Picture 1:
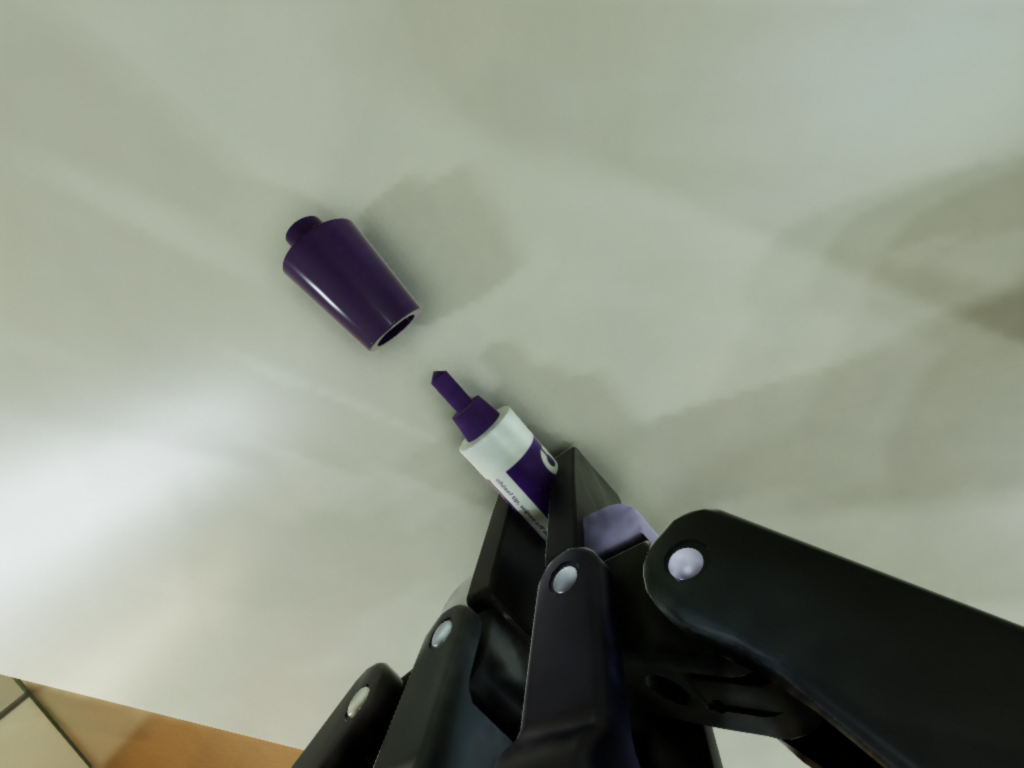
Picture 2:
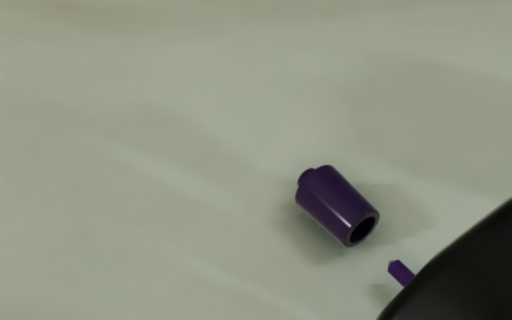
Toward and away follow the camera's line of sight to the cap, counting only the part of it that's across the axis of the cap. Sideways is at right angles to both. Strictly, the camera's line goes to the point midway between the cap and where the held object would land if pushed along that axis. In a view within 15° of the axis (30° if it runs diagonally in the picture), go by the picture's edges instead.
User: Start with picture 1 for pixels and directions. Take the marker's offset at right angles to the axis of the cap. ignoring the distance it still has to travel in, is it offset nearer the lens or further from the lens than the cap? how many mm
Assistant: further from the lens, 2 mm
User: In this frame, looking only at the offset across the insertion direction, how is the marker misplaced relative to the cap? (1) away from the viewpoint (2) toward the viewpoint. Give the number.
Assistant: 1
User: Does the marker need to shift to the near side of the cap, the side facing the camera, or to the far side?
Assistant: near
